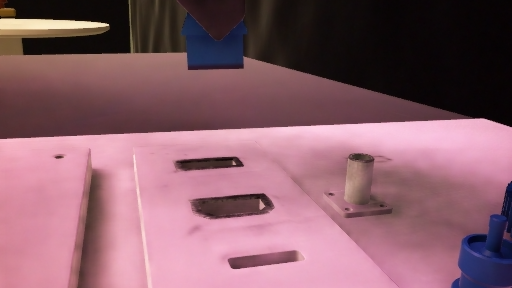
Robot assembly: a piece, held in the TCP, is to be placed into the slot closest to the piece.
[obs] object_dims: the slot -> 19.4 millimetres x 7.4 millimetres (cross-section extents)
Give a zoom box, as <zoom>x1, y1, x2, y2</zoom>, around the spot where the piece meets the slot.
<zoom>70, 0, 290, 220</zoom>
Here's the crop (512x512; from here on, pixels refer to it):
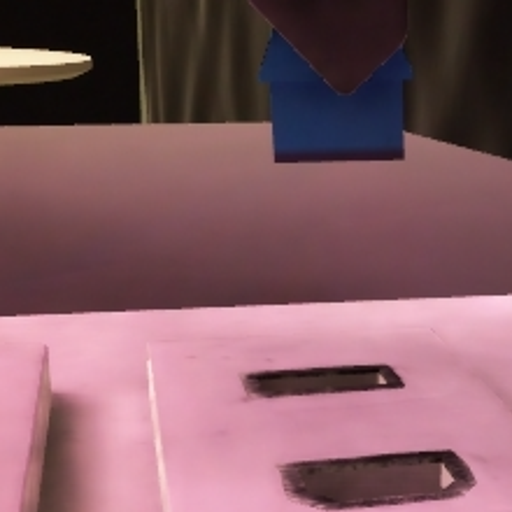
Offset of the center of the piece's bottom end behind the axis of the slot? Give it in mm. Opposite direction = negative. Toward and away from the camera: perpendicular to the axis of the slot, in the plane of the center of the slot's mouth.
1.4
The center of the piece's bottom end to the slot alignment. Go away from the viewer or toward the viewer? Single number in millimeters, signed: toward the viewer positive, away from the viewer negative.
1.4
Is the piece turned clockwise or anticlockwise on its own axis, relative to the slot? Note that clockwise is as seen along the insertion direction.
Clockwise
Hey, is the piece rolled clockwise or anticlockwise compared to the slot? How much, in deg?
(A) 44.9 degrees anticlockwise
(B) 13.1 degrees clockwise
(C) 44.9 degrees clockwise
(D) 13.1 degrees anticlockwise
B
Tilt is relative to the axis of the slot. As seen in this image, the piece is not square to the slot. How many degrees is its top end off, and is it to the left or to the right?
2.8 degrees, to the left
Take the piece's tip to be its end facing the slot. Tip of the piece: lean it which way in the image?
Left
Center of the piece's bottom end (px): [340, 159]
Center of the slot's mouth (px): [323, 379]
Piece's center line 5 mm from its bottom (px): [338, 123]
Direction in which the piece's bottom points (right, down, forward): [0.02, 0.96, 0.27]
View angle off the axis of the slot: 70.8 degrees
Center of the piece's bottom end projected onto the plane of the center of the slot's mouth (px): [338, 376]
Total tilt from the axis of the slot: 3.1 degrees
